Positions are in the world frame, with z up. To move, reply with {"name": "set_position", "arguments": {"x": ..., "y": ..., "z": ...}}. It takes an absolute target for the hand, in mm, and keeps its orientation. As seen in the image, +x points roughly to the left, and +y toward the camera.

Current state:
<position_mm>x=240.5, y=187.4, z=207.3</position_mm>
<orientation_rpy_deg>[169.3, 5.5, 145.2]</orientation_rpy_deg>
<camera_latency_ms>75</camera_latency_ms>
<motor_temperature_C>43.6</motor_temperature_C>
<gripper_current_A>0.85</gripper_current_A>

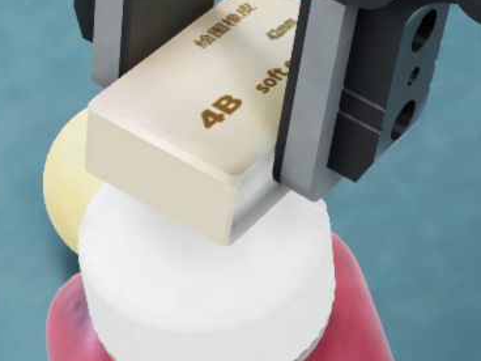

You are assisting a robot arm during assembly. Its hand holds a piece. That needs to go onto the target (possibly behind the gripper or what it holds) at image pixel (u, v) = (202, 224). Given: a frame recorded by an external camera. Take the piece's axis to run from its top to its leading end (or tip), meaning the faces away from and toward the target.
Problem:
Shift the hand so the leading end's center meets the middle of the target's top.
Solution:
{"name": "set_position", "arguments": {"x": 246.7, "y": 195.7, "z": 196.3}}
